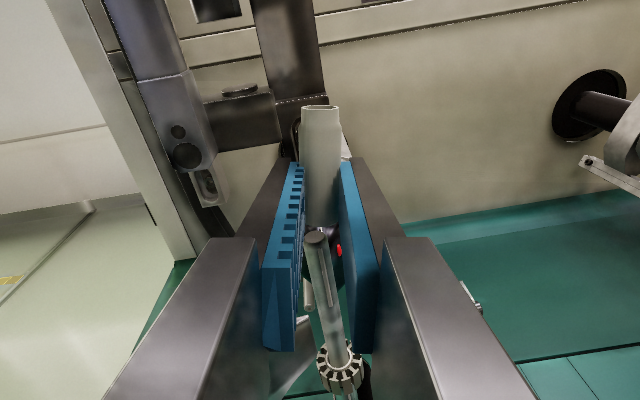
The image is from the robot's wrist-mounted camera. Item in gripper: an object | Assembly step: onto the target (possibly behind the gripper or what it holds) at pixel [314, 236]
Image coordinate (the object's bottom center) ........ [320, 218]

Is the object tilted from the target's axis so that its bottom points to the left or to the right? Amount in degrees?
Left, 9°
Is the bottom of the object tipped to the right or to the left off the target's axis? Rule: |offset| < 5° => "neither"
Left
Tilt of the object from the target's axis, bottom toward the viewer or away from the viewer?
Toward
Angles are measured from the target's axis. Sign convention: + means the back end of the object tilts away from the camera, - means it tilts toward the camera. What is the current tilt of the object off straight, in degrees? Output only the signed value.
+7
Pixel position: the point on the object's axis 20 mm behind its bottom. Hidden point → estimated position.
[320, 149]
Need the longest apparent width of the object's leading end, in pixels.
39 px
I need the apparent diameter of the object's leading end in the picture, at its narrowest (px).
17 px
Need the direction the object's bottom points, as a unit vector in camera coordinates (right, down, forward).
[0.00, 0.92, 0.39]
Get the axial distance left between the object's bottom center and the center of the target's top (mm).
5.6 mm
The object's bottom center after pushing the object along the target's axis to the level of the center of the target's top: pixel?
[323, 234]
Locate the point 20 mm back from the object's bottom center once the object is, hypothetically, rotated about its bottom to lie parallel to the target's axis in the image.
[308, 153]
